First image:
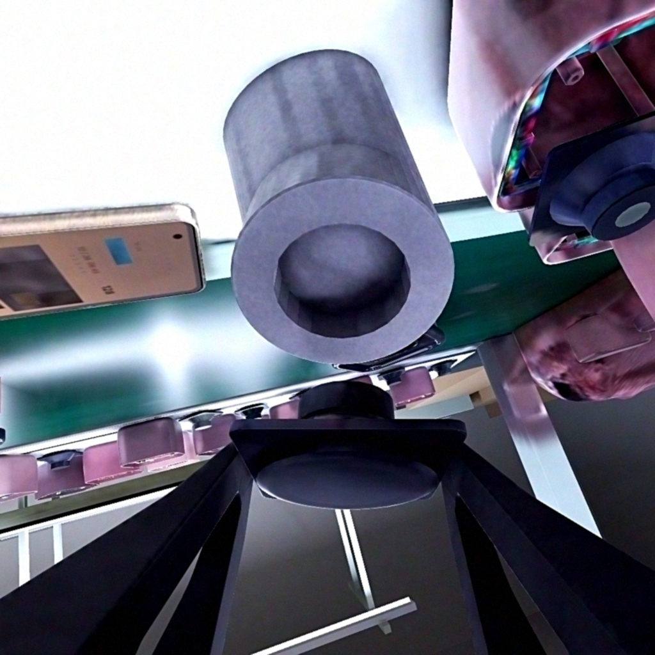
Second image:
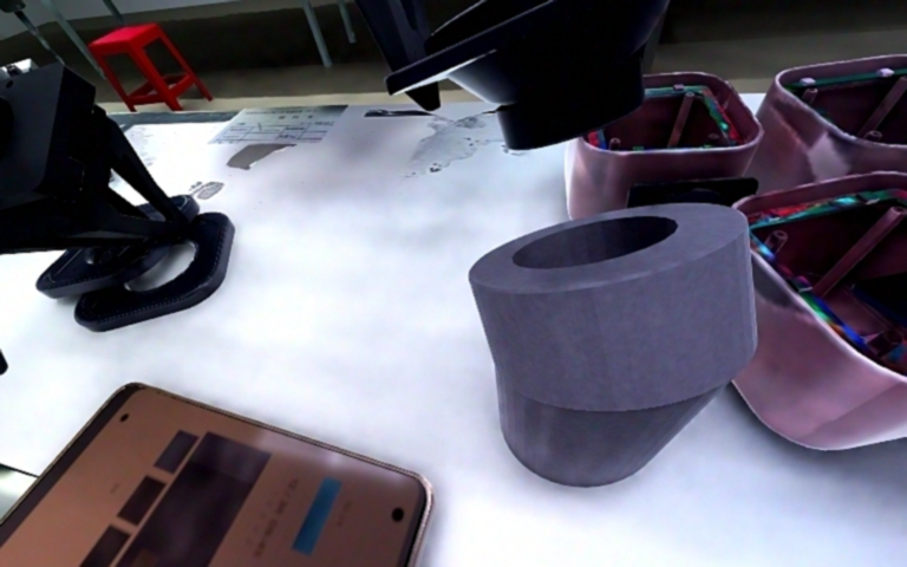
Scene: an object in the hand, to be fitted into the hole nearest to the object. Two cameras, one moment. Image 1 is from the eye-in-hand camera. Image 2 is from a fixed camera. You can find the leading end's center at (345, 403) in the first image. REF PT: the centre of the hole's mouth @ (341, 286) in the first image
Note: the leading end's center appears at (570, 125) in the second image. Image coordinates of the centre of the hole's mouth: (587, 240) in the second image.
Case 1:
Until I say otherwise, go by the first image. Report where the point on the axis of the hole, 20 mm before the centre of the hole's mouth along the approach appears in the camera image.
(343, 327)
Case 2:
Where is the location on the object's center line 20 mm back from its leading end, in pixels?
(346, 471)
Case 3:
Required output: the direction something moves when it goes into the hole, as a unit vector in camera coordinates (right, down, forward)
[0.01, -0.64, 0.77]
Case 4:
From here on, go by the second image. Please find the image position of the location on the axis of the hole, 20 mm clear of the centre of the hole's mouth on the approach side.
(573, 169)
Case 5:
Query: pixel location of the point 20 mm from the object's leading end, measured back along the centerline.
(548, 15)
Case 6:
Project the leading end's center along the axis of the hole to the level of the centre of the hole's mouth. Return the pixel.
(597, 261)
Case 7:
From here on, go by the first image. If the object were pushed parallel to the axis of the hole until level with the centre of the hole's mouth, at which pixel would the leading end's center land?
(343, 336)
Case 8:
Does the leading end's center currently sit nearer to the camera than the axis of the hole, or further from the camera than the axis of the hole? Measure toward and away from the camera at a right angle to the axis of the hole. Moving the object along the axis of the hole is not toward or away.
further
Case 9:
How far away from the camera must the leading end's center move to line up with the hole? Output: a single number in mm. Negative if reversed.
-21
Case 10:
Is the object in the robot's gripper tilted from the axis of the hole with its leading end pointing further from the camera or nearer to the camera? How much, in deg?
nearer, 12.0°
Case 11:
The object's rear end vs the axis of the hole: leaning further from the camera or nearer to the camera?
further
